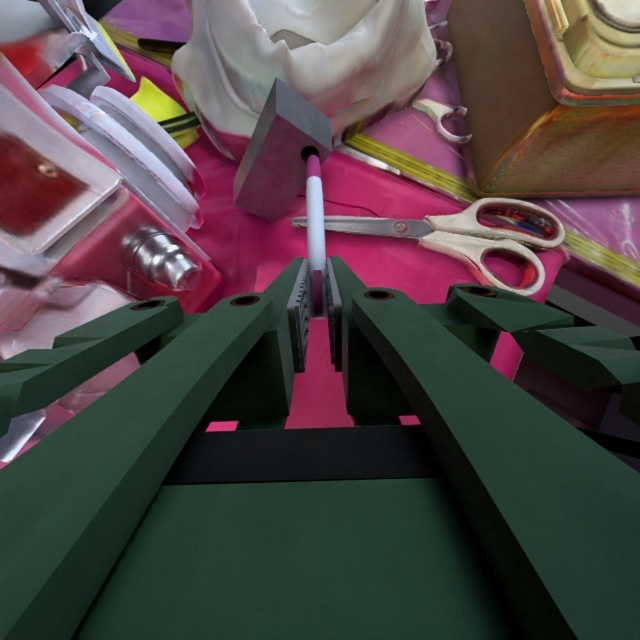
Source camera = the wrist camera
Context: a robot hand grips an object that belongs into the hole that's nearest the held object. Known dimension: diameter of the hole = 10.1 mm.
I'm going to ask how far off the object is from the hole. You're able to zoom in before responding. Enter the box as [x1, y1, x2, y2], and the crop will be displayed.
[260, 110, 360, 210]
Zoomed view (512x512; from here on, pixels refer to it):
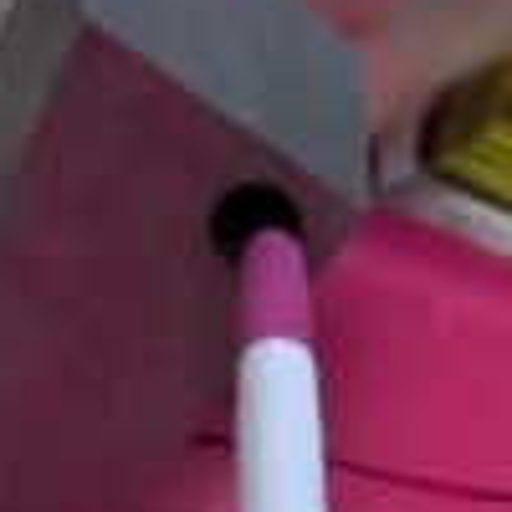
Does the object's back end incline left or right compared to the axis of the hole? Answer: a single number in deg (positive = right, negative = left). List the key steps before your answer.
Leading end at [271, 245]
30 mm back along its center line: [280, 472]
If it were straight, that would be at [281, 472]
The difference has a component of 0.8 px left
At about 9.25 px/mm, that's 0.8 / 9.25 = 0.1 mm
Its back end leans asin(0.1 / 30) = 0° that way
Final answer: 0
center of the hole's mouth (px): [255, 228]
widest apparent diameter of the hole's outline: 89 px
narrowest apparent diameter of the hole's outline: 83 px
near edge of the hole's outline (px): [253, 184]
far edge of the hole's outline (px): [257, 268]
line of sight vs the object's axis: 41 degrees
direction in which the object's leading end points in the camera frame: [-0.04, -0.98, 0.21]
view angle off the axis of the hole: 41 degrees
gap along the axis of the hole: 2.7 mm
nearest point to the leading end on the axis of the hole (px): [256, 247]
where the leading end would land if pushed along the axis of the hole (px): [270, 226]
